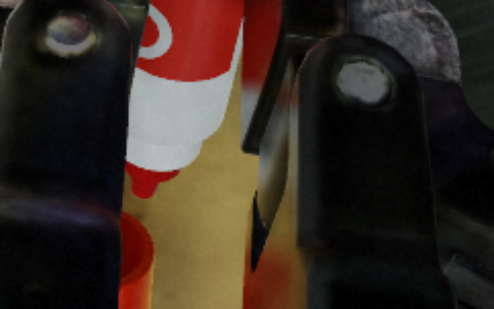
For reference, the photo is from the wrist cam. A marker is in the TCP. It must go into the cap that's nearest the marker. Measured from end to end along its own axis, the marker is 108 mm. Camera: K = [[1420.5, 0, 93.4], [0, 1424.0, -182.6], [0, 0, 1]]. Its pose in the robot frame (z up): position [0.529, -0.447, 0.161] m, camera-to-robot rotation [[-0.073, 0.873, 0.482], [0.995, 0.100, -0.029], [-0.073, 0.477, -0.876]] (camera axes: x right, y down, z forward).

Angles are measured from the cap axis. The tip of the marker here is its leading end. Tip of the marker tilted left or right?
Left

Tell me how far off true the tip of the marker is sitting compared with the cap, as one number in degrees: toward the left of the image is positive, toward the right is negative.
4°

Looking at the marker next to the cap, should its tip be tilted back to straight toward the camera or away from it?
Its tip should be tilted back toward the camera.

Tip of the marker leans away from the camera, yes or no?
Yes

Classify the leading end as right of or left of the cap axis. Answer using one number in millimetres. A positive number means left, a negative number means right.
-5.4

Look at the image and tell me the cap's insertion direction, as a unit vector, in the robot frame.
[1.00, 0.00, 0.00]

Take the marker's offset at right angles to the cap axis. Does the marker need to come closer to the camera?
No.

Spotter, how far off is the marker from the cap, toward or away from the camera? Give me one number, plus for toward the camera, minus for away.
+6.5 mm

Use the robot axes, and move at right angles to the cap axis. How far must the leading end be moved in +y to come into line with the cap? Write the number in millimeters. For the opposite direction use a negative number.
-5.2

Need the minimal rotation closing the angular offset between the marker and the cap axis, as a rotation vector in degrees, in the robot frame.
[0, -2, 4]
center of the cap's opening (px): (98, 245)
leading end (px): (143, 190)
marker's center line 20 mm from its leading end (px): (166, 79)
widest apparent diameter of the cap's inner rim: 92 px
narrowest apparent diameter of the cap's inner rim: 68 px
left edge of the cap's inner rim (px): (52, 239)
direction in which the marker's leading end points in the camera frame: [-0.13, 0.85, 0.51]
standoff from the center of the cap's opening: 17.8 mm
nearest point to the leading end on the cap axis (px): (108, 152)
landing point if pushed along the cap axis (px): (131, 283)
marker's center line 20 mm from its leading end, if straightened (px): (156, 74)
